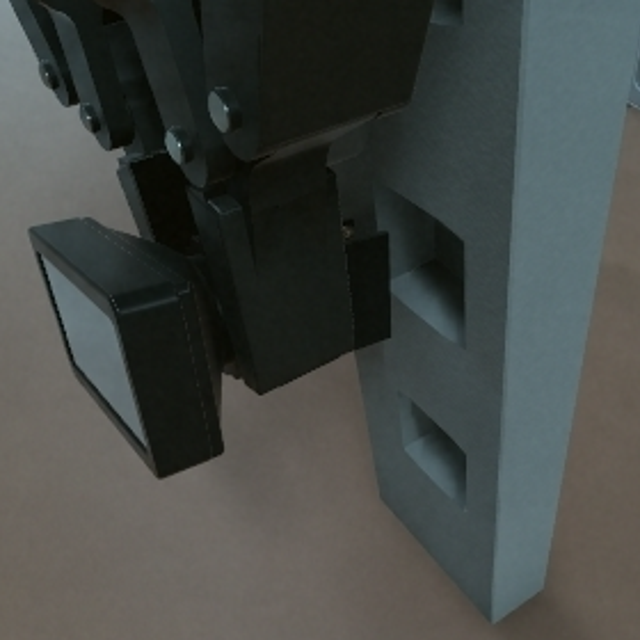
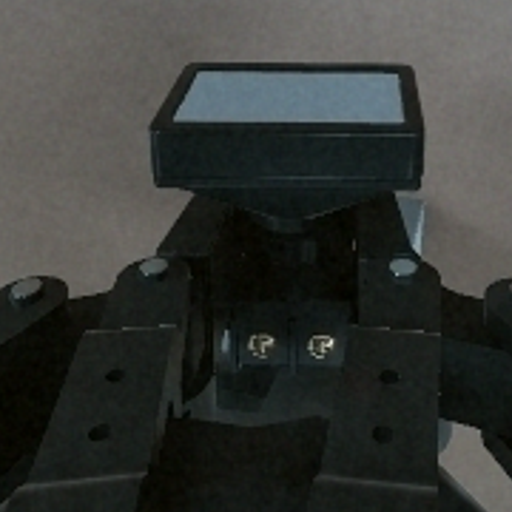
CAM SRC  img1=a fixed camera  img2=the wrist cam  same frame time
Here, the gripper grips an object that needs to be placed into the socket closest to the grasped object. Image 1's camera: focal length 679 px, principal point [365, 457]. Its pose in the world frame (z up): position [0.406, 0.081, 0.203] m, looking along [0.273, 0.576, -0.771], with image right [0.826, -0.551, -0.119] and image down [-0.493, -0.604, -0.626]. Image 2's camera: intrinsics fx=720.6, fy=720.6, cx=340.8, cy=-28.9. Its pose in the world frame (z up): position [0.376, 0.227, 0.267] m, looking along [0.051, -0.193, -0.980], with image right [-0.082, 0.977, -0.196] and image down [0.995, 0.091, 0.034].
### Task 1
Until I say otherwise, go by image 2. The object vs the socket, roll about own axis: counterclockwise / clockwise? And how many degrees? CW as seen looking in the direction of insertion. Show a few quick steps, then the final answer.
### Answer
Across its leading end, its midline runs from [238, 333] to [357, 335]
Matched to the socket, that would run from [241, 325] to [356, 343]
So it's rolled about 11° counterclockwise
So: Counterclockwise, 11°
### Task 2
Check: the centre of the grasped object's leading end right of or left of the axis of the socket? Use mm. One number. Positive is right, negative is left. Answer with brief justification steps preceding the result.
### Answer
Leading end at [297, 334], socket at [212, 363]
Gap along the axis ≈ 5.7 mm
Pushed straight in, it lands at [295, 359]
Its miss has a component of 82.8 px right
Scale that way ≈ 4.52 px/mm
Offset = 82.8 / 4.52 = 18.3 mm
So: +18.3
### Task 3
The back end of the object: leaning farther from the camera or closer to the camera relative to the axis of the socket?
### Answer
Closer
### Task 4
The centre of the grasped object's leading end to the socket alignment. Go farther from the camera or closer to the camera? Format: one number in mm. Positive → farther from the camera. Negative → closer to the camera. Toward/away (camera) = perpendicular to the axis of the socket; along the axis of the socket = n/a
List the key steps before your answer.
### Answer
Image 2: leading end at [297, 334], socket at [212, 363]
Image 1: leading end at [354, 270], socket at [419, 266]
Let g be the gap along the axis, d the offset away from image 2's camera, and s the offset to the right in image 2
s ≈ 18.3 mm
In image 2 it looks 5.6 mm out along the axis: 0.85 g + 0.53 d - 0.03 s = 5.6
In image 1 it looks -5.5 mm across the axis (down is positive): 0.91 d - 0.42 s = -5.5
Solving: g = 5.7 mm, d = 2.4 mm
So: -2.4
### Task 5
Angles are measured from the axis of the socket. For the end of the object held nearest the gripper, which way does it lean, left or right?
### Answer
left
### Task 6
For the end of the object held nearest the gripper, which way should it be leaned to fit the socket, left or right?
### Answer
right
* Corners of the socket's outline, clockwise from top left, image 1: [371, 175], [464, 237], [465, 353], [384, 287]
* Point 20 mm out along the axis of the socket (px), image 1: [335, 309]
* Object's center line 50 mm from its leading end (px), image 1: [135, 333]
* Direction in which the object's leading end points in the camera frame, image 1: [0.81, -0.36, 0.46]
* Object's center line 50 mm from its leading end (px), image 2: [293, 132]
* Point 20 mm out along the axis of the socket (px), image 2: [219, 274]
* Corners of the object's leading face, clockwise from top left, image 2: [246, 297], [357, 299], [357, 377], [230, 374]
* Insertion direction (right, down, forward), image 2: [-0.08, 1.00, 0.05]
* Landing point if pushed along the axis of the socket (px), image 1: [375, 260]
